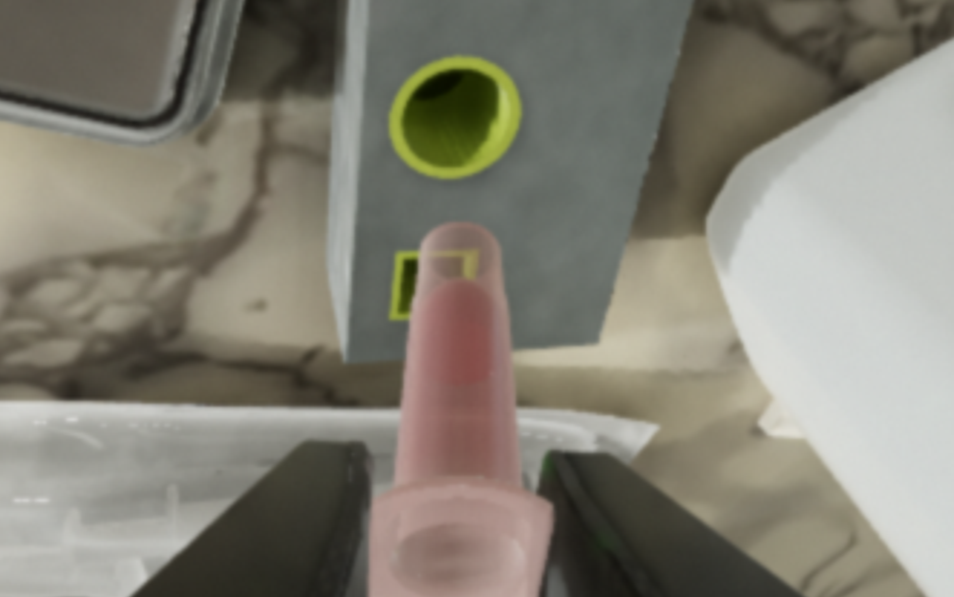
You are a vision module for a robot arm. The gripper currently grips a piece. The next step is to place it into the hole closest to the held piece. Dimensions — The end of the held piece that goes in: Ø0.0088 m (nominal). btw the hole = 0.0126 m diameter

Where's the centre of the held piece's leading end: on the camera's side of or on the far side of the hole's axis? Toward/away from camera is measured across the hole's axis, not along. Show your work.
Leading end at (460, 254), hole at (456, 119)
Gap along the axis ≈ 19.9 mm
Pushed straight in, it lands at (420, 154)
Its miss has a component of 16.3 px away from the camera
Scale that way ≈ 7.56 px/mm
Offset = 16.3 / 7.56 = 2.2 mm
Final answer: Far side

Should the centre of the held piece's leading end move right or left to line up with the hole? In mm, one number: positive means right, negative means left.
+5.4

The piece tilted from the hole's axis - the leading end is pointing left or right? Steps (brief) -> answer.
Leading end at (460, 254)
30 mm back along its center line: (458, 528)
If it were straight, that would be at (563, 512)
The difference has a component of 102.1 px left
At about 14.85 px/mm, that's 102.1 / 14.85 = 6.9 mm
Its rear end leans asin(6.9 / 30) = 13° that way, so its leading end points right
Final answer: Right

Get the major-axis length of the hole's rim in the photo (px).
111 px

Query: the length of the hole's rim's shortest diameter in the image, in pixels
96 px

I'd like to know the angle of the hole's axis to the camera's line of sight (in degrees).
30 degrees

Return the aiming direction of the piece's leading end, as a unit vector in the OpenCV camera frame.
[-0.02, -0.58, 0.81]

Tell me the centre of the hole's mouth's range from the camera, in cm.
9.6 cm

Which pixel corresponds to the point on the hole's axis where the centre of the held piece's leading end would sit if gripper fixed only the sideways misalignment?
(504, 215)
